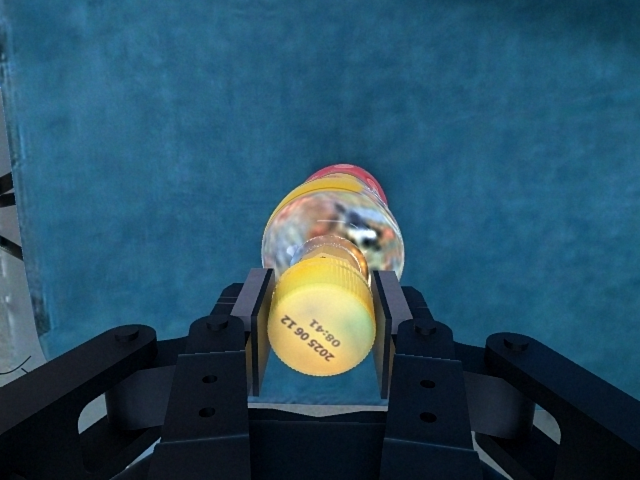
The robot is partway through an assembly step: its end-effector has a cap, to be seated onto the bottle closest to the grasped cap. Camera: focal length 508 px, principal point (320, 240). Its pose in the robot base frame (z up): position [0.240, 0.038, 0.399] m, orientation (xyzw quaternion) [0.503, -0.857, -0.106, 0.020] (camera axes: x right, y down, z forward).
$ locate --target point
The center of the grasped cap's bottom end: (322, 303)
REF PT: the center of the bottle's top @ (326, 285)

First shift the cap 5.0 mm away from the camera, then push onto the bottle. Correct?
Not yet. Swing the cap's back end 5 degrees left and 11 degrees towards the camera, pivoting on its leading end. Then make that move, and slide it straight on.

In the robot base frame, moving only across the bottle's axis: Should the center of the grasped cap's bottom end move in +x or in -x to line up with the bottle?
-x

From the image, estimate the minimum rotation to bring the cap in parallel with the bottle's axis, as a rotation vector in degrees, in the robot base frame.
[3, 12, 0]

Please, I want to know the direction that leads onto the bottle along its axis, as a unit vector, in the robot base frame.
[0.00, 0.00, -1.00]

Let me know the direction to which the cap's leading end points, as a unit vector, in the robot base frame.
[0.20, -0.06, -0.98]

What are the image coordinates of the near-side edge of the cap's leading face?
(332, 258)

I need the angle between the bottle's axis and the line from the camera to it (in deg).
17 degrees

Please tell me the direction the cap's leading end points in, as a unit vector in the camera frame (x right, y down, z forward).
[0.02, -0.40, 0.92]

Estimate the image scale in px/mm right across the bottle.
2.7

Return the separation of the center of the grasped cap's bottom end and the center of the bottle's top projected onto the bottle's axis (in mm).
34.3 mm

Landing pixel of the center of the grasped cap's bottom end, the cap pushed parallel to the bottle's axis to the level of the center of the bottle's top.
(328, 273)
